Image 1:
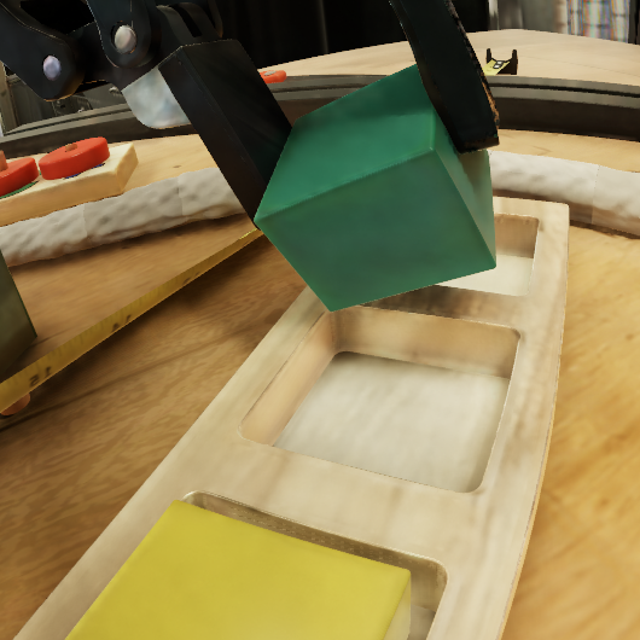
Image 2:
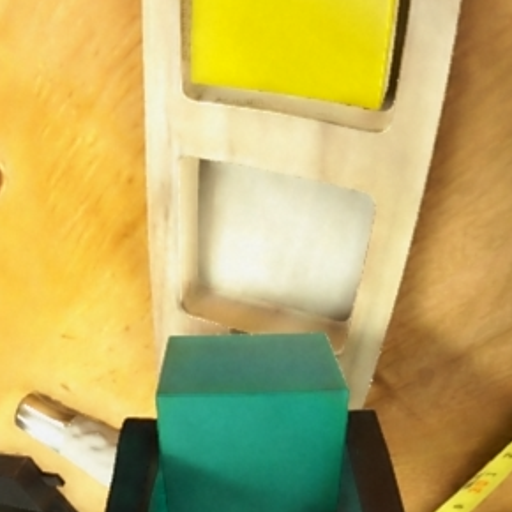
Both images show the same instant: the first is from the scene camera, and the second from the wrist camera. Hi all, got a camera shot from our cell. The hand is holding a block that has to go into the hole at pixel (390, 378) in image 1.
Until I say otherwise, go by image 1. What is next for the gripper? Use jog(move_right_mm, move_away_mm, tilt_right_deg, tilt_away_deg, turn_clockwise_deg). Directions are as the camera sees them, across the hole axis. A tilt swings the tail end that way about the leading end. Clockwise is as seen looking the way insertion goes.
jog(-5.6, -26.9, 24, 12, 7)
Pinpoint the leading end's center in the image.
[415, 229]
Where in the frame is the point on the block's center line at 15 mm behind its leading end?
[376, 168]
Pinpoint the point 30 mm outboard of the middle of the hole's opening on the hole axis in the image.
[377, 204]
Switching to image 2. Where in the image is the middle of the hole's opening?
[266, 261]
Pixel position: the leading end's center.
[248, 405]
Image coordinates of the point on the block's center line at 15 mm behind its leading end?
[251, 446]
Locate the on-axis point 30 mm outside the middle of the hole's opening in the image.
[210, 358]
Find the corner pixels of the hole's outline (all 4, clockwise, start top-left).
[180, 153], [379, 195], [341, 358], [180, 312]
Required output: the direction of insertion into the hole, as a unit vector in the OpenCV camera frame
[0.37, -0.55, 0.75]
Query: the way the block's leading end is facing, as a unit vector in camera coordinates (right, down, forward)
[0.01, -0.34, 0.94]
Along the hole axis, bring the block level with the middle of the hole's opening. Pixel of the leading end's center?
[267, 363]
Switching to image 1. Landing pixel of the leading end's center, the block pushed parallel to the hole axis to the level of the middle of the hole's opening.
[418, 292]
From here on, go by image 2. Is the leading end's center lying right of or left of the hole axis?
right
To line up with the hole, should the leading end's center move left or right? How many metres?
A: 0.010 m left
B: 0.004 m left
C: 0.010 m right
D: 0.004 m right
A
